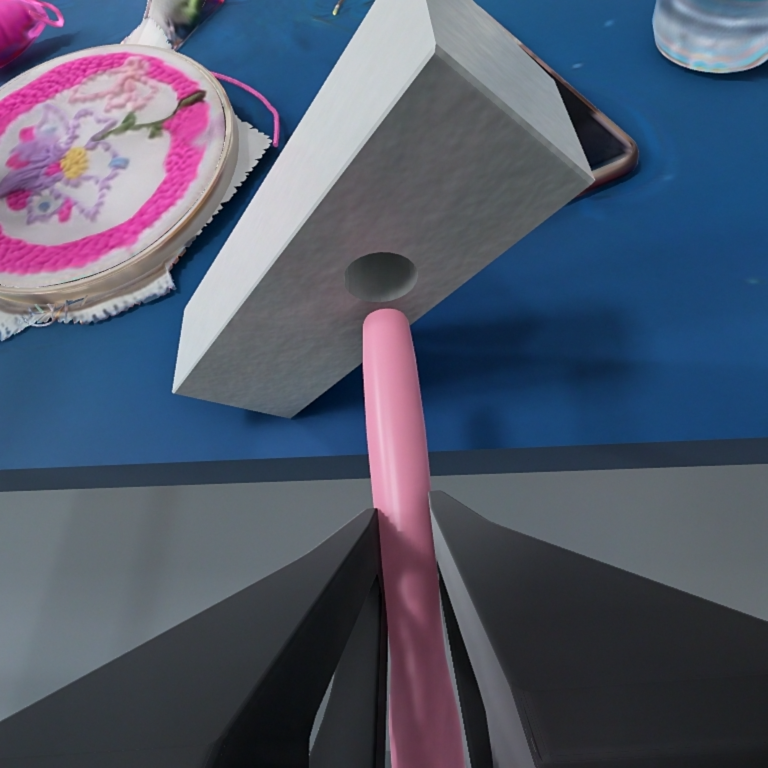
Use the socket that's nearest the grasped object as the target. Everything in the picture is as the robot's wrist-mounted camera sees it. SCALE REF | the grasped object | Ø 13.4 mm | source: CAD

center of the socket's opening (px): (380, 278)
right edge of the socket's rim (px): (418, 275)
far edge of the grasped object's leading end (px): (386, 331)
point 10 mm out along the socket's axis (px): (383, 312)
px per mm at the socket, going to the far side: 2.8
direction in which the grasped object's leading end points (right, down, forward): [-0.08, -0.91, 0.41]
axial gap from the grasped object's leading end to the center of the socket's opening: 4 mm
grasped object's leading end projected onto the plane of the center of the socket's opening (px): (384, 307)
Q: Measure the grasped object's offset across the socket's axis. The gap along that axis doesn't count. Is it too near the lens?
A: No
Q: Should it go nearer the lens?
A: Yes
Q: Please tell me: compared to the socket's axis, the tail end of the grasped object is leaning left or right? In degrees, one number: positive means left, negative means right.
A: 0
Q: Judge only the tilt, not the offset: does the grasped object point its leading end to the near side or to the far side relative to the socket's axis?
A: near side
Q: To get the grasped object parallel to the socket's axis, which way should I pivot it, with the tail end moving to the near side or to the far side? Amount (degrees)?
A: near side, 4°
